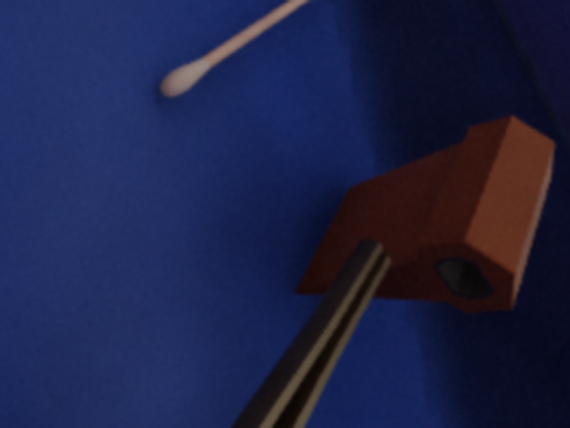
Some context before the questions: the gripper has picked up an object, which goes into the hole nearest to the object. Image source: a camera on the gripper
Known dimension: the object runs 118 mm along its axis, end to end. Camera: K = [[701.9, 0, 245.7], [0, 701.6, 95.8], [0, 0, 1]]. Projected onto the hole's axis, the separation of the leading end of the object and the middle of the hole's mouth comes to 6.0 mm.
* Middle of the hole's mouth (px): (463, 278)
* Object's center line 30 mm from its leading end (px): (285, 399)
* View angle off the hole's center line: 52°
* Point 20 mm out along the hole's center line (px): (428, 376)
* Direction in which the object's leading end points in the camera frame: [0.54, -0.55, 0.64]
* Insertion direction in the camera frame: [0.48, -0.58, 0.66]
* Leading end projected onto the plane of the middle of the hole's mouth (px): (386, 227)

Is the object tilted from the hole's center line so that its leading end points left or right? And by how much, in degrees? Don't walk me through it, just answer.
Right, 4°

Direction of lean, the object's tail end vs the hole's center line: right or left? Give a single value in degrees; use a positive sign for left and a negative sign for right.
4

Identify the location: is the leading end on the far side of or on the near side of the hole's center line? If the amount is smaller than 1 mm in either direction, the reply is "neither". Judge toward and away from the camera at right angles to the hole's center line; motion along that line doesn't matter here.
Near side

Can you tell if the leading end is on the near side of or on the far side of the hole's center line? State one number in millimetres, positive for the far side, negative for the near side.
-4
